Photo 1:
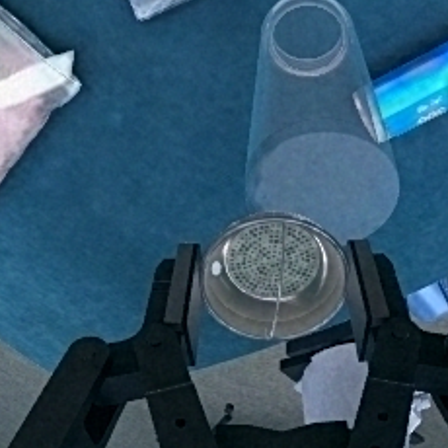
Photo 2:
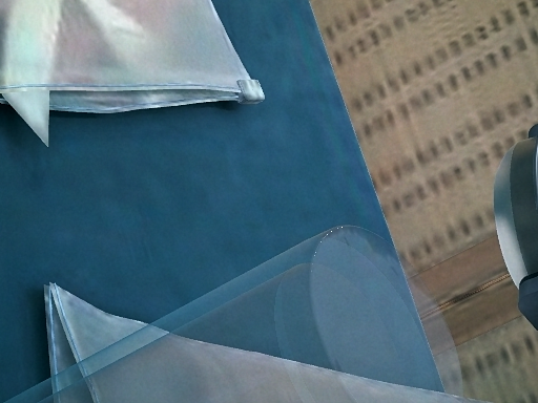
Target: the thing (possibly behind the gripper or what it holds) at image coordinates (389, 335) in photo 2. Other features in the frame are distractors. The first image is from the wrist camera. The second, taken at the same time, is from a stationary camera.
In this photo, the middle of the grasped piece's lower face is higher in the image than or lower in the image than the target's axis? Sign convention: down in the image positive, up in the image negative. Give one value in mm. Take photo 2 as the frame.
-10.3
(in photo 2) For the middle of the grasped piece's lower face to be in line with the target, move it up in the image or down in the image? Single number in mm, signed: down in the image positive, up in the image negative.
10.3
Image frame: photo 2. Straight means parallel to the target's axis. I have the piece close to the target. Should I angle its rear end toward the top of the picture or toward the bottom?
Top
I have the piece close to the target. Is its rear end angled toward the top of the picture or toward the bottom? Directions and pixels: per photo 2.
Bottom
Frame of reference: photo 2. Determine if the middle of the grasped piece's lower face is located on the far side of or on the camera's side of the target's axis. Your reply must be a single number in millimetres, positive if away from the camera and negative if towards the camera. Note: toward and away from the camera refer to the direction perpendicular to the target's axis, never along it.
17.3
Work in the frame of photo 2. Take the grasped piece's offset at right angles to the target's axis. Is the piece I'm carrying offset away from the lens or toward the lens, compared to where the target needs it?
It's offset away from the lens.
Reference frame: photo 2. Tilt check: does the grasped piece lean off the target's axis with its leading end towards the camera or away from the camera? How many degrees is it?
Towards, 8°
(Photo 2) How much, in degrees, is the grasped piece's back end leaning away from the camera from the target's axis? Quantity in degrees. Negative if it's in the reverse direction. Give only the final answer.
8
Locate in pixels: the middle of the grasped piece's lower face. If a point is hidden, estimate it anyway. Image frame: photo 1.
(273, 261)
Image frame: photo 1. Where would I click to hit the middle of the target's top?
(322, 196)
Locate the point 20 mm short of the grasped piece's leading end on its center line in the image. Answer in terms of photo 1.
(275, 293)
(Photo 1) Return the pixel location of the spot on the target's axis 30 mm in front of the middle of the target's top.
(326, 248)
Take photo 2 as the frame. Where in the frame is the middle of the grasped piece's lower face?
(515, 231)
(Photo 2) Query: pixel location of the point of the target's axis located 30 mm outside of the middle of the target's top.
(479, 292)
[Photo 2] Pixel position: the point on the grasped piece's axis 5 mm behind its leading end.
(533, 227)
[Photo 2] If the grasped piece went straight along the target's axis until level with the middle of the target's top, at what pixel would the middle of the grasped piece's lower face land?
(400, 288)
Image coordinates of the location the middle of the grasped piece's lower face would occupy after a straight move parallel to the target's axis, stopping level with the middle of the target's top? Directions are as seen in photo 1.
(275, 191)
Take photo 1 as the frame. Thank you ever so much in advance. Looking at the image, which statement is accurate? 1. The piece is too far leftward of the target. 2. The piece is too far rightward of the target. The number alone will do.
1
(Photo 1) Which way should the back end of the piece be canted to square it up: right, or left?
It should be canted left.
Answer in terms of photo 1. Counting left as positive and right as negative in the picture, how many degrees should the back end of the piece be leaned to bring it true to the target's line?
4°
